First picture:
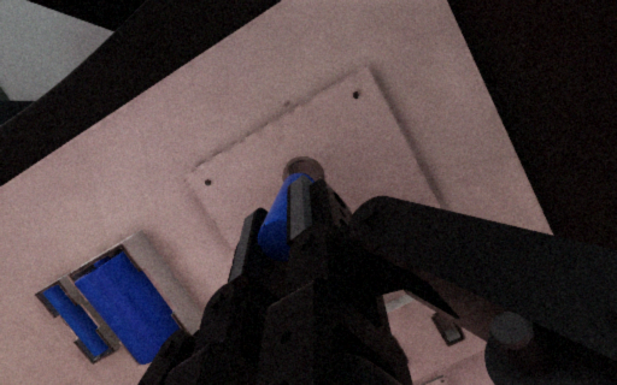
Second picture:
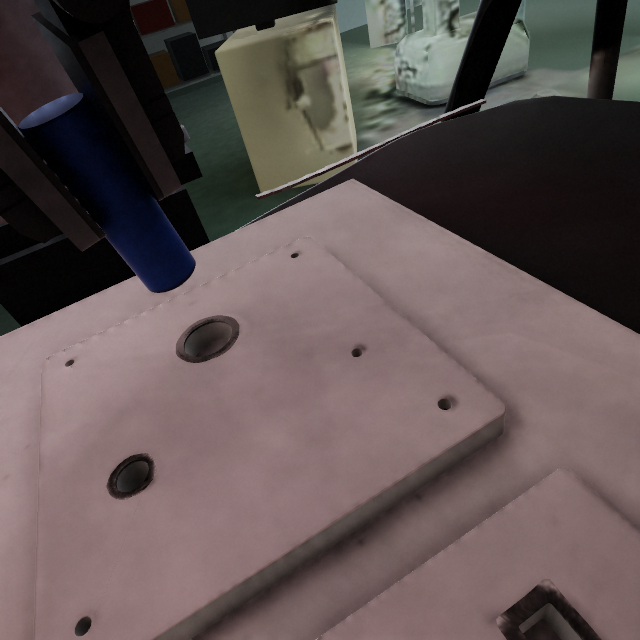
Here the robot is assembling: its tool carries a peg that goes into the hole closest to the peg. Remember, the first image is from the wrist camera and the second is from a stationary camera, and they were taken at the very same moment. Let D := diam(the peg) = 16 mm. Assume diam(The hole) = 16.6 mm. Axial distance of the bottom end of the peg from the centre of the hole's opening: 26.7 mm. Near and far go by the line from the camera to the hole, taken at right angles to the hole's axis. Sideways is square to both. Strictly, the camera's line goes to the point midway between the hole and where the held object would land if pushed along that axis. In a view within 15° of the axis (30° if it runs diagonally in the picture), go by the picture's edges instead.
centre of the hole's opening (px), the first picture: (303, 177)
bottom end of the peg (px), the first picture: (299, 189)
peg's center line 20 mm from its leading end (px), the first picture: (293, 206)
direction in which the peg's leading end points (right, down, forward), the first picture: [0.10, -0.35, 0.93]
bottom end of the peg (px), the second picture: (171, 274)
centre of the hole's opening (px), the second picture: (207, 338)
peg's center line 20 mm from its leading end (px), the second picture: (131, 220)
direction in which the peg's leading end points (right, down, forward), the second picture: [0.28, 0.64, 0.72]
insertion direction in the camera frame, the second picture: [0.22, 0.73, 0.65]
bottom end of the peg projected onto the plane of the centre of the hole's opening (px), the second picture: (206, 337)
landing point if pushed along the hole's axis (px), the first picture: (302, 177)
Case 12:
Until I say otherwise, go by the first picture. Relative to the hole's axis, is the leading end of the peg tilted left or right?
right
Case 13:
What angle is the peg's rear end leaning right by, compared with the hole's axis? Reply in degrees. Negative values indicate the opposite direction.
-3
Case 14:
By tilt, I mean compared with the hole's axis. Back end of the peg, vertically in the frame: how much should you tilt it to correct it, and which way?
7°, up
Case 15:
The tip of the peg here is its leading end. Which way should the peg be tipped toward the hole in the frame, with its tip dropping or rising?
dropping
